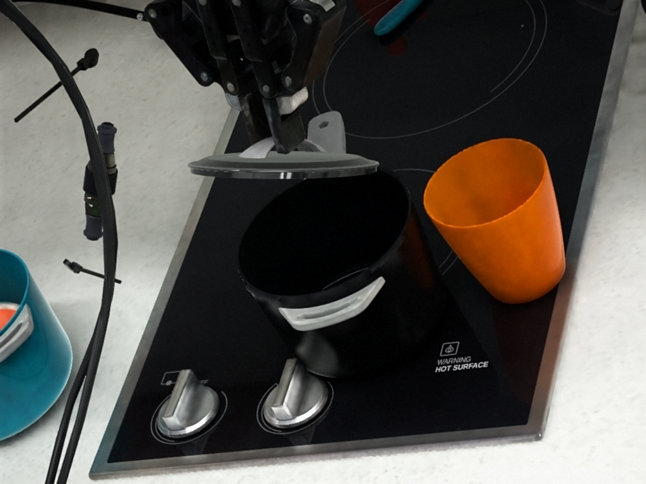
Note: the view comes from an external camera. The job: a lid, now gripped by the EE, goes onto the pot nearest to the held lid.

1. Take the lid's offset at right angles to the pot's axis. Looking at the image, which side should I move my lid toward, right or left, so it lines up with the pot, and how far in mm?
Right, 5 mm
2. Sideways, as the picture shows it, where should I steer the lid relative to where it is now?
Further right
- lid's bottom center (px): (283, 171)
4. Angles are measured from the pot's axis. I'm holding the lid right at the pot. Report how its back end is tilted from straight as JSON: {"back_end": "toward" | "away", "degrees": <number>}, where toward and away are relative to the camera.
{"back_end": "away", "degrees": 30}
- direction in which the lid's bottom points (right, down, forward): [0.00, 0.99, 0.11]
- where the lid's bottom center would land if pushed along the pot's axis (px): (317, 237)
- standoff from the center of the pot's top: 55 mm
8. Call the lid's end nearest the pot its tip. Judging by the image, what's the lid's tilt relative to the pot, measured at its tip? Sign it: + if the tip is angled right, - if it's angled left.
-27°
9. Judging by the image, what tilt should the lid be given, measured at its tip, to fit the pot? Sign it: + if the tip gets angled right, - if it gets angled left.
27°
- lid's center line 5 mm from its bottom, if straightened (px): (280, 165)
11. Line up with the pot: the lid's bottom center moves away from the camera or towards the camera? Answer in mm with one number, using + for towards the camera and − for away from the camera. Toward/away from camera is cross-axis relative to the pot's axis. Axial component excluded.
-4
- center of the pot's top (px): (322, 230)
